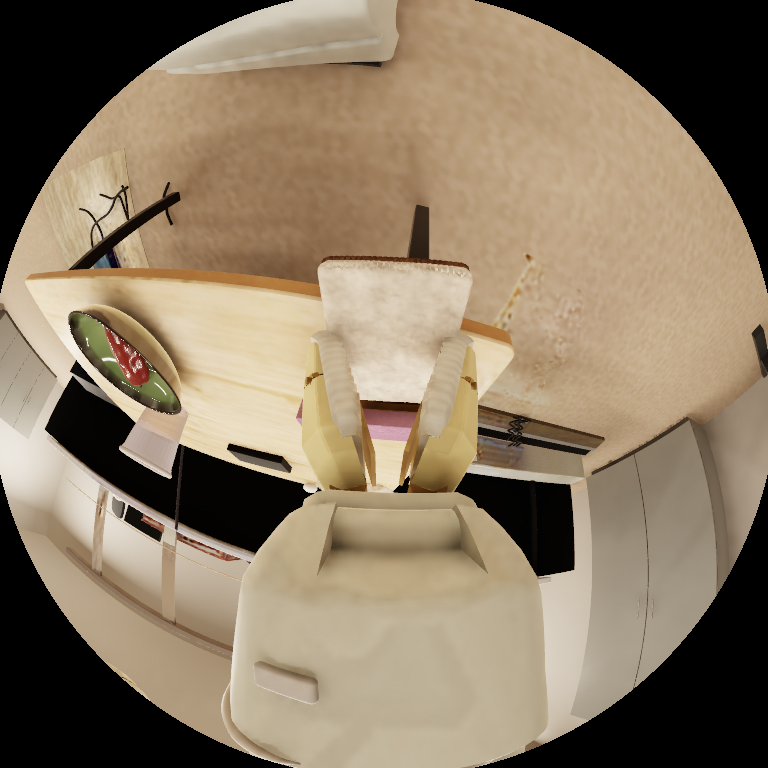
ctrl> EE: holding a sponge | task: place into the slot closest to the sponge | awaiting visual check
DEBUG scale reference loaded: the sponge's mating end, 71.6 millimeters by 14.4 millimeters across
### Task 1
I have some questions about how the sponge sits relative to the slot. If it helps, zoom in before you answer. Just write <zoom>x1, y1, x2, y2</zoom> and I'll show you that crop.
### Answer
<zoom>280, 240, 500, 460</zoom>
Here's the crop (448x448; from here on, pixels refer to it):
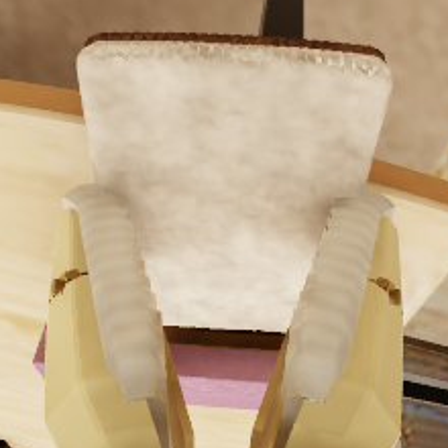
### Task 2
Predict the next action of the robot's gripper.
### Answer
Swing the sponge's tail end 7° to the left, pivoting on its leading end. Roll it 6° clockwise, as seen from its tail end. Then slide it straight in.
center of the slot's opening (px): (224, 327)
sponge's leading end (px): (222, 316)
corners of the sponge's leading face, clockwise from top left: (130, 297), (315, 305), (318, 335), (125, 327)
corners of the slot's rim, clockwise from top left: (134, 304), (325, 314), (323, 353), (124, 340)
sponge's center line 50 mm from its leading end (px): (227, 217)
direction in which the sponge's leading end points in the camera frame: [-0.01, 0.60, 0.80]
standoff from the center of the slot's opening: 7.9 mm
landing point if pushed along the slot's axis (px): (224, 328)
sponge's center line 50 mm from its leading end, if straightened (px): (204, 218)
